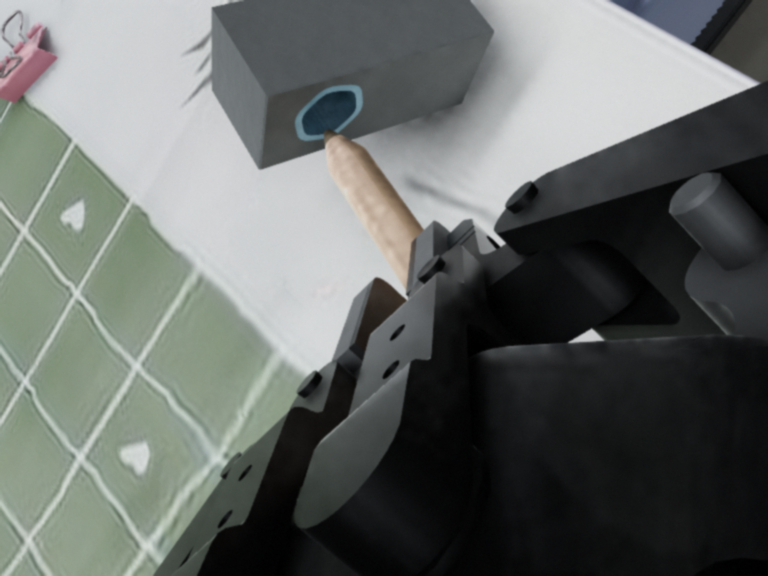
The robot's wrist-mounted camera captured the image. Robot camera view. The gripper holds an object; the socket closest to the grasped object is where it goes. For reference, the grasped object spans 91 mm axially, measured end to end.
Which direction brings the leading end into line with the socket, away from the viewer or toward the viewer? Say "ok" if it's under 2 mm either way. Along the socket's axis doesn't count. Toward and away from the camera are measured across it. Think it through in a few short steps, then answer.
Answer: Leading end at (327,133), socket at (329,113)
Gap along the axis ≈ 3.2 mm
Pushed straight in, it lands at (322,124)
Its miss has a component of 5.0 px away from the viewer
Scale that way ≈ 1.98 px/mm
Offset = 5.0 / 1.98 = 2.5 mm
=> toward
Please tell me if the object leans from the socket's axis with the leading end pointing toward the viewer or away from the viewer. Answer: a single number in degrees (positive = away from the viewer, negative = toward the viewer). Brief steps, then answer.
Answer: If it were straight, the object would be seen about 59° from end-on
It's seen about 46° from end-on
Its tail end leans 59 - 46 = 13° toward the viewer, so its leading end points away from the viewer
=> +13
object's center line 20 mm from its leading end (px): (360,180)
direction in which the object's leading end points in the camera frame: [-0.46, -0.73, 0.51]
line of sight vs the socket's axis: 58 degrees
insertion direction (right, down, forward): [-0.50, -0.81, 0.30]
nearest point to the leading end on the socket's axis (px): (335,122)
